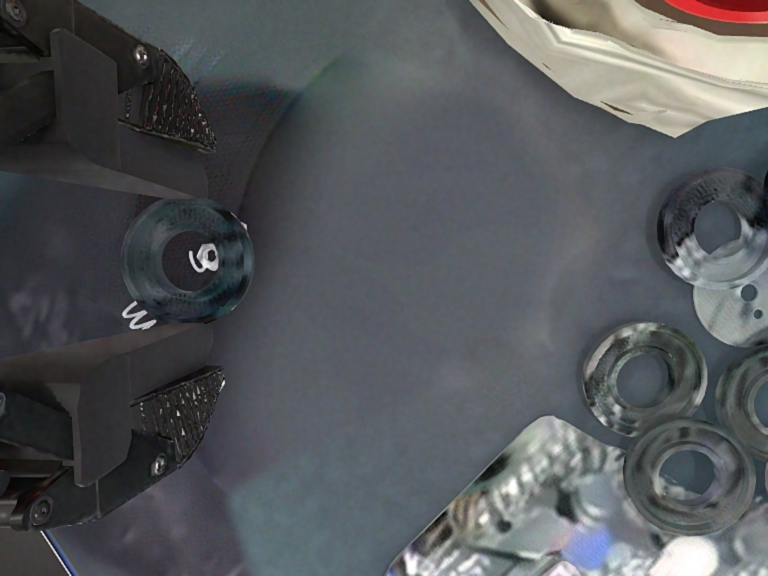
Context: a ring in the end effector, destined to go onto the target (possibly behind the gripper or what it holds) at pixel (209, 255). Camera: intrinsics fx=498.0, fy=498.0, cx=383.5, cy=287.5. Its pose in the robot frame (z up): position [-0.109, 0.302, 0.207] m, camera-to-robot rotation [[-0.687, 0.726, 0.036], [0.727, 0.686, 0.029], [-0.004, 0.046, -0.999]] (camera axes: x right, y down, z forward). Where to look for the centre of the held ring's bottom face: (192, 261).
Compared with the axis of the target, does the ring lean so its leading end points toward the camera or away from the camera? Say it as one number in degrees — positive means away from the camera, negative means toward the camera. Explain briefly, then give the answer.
If it were straight, the ring would be seen about 21° from end-on
It's seen about 21° from end-on
Its tail end leans 21 - 21 = 0°
Final answer: 0

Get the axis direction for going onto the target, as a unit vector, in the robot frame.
[0.00, 0.00, -1.00]

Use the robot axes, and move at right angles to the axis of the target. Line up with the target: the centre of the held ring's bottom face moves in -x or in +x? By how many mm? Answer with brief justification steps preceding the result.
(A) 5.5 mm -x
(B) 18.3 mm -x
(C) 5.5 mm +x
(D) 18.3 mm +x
Move down in the image ≈ -2.6 mm, along [0.75, 0.66, 0.00]
Move away from the camera ≈ -5.4 mm, along [0.66, -0.75, 0.00]
x: -2.6 × 0.75 + -5.4 × 0.66 = -5.5 mm
Final answer: A

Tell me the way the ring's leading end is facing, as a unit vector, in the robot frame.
[0.01, 0.00, -1.00]

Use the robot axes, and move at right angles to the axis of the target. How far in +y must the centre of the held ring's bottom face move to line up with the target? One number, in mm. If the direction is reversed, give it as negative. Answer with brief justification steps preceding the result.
Move down in the image ≈ -2.6 mm, along [0.75, 0.66, 0.00]
Move away from the camera ≈ -5.4 mm, along [0.66, -0.75, 0.00]
y: -2.6 × 0.66 + -5.4 × -0.75 = 2.3 mm
Final answer: 2.3

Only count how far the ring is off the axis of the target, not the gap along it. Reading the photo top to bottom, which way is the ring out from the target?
Toward the bottom

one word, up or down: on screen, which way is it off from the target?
down

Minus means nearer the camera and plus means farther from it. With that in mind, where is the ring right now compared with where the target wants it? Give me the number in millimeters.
+5.4 mm

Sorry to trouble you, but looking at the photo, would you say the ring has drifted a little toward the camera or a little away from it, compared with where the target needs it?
away
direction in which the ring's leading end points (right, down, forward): [0.00, -0.04, 1.00]
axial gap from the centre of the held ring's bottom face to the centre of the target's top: 2.7 mm
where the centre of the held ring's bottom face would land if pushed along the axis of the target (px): (194, 261)
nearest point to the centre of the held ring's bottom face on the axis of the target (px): (206, 254)
